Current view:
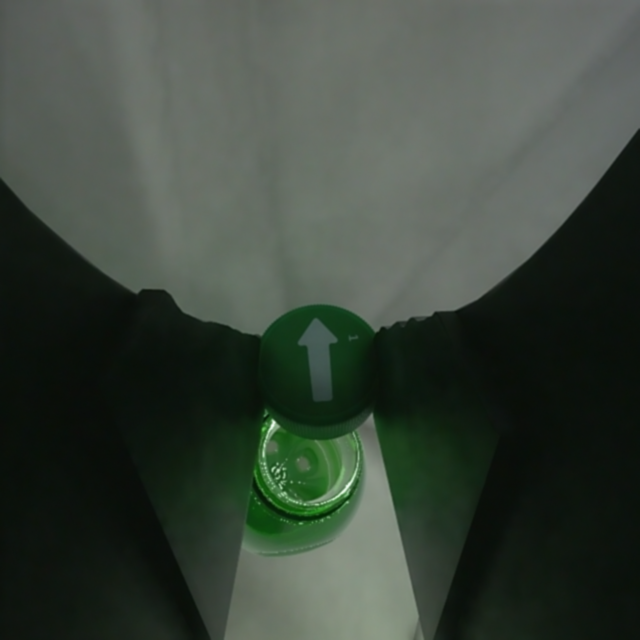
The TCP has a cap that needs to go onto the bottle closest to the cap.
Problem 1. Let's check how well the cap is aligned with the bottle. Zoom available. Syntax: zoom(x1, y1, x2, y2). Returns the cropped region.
zoom(200, 220, 540, 560)
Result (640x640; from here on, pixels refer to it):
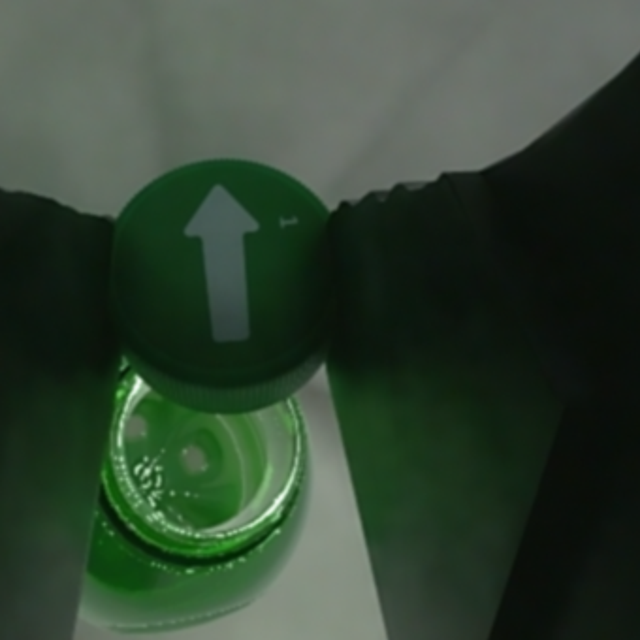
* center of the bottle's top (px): (210, 438)
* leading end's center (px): (226, 300)
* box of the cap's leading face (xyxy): [112, 199, 340, 415]
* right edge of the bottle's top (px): (306, 439)
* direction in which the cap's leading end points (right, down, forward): [0.01, 0.49, 0.87]
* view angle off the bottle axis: 9°
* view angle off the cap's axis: 21°
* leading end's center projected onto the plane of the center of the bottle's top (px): (222, 306)
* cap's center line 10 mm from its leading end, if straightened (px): (238, 278)
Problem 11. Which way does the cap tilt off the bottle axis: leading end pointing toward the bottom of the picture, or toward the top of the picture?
down
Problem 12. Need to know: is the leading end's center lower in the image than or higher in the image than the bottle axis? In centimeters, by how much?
higher, 1.70 cm
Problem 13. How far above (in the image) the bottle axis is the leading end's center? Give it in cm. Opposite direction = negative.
1.70
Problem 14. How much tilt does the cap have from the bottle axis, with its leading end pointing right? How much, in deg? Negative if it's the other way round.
9
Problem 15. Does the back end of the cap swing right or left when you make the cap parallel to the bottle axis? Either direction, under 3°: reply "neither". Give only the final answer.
right
